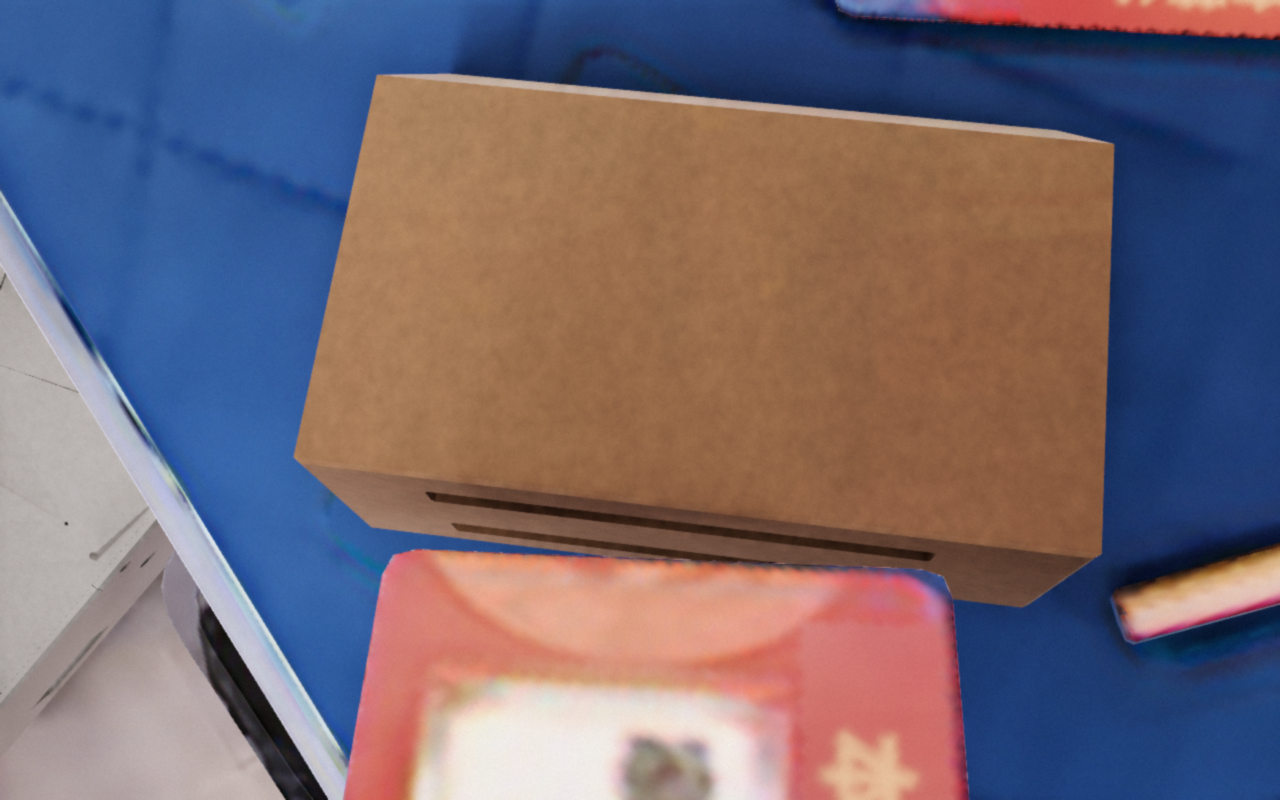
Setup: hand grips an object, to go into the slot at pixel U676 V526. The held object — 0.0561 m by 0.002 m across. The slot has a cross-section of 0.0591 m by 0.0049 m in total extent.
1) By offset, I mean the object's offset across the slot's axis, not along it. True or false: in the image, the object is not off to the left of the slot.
False
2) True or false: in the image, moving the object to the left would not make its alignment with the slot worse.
False
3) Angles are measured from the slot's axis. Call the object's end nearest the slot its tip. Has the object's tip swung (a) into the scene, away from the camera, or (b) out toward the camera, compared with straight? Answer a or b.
a
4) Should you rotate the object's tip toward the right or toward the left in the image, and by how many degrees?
Toward the right, 4°
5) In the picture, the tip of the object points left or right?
left
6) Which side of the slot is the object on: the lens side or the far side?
the lens side
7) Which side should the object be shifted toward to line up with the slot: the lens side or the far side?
the far side
